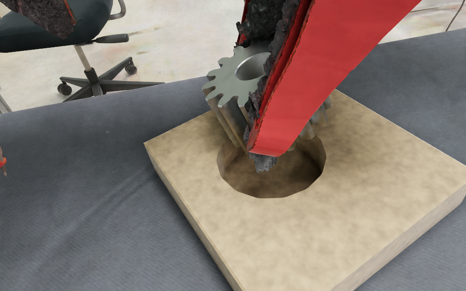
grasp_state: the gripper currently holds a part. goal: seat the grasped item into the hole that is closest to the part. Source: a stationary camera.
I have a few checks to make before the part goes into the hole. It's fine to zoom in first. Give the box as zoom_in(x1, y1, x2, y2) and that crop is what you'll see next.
zoom_in(160, 50, 390, 280)
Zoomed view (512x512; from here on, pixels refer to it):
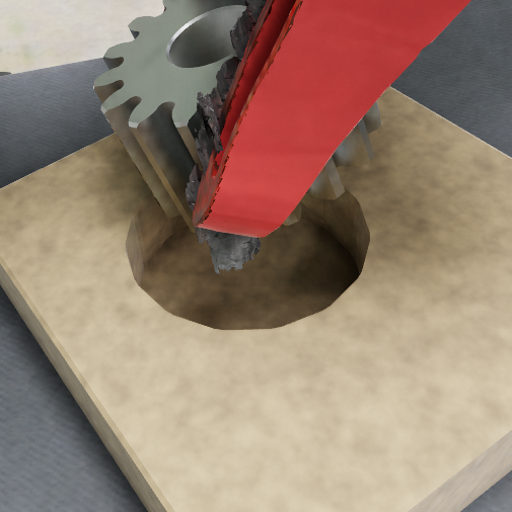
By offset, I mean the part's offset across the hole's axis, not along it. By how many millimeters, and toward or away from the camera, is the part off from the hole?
12.1 mm away from the camera.
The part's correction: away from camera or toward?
Toward the camera.
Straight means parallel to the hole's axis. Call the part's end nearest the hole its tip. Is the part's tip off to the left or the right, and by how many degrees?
The right, 17°
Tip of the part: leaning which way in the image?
Right
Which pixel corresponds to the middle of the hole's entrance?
(244, 232)
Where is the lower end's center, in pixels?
(262, 149)
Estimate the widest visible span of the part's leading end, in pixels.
237 px
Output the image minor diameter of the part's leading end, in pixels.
146 px
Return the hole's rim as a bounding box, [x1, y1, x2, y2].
[125, 154, 368, 329]
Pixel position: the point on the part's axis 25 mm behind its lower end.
(211, 36)
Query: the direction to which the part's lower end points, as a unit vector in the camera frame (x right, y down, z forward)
[0.41, 0.66, 0.63]
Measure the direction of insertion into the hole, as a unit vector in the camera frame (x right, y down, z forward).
[0.12, 0.71, 0.70]
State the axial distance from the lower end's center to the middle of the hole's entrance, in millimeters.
8.8 mm
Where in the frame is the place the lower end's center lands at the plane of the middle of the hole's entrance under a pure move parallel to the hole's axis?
(264, 185)
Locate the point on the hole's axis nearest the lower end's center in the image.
(242, 196)
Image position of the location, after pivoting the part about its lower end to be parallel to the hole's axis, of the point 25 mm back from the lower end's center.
(257, 26)
